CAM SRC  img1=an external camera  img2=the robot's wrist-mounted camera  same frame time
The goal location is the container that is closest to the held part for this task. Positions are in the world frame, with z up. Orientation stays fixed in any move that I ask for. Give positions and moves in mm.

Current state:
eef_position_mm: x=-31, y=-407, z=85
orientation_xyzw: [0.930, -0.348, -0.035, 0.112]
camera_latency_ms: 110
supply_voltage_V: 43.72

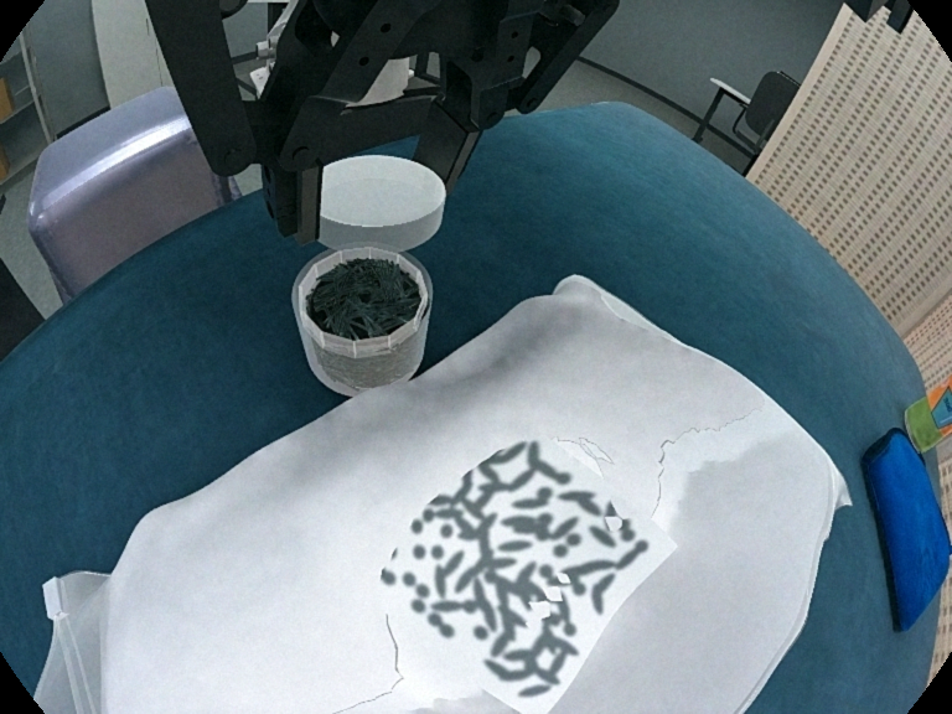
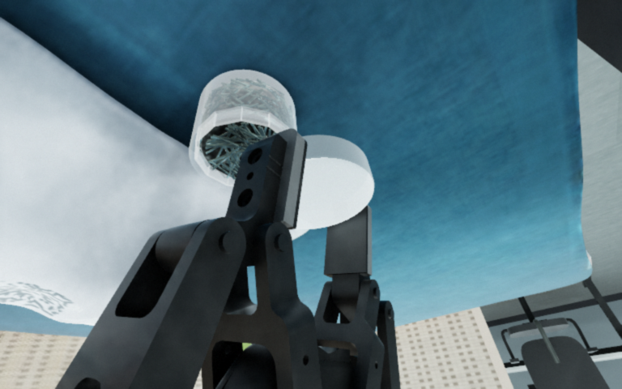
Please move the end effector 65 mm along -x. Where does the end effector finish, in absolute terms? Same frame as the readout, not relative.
x=-96, y=-407, z=85
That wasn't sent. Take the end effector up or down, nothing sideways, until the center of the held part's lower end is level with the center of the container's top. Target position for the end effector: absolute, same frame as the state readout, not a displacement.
x=-31, y=-407, z=72
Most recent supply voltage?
43.72 V
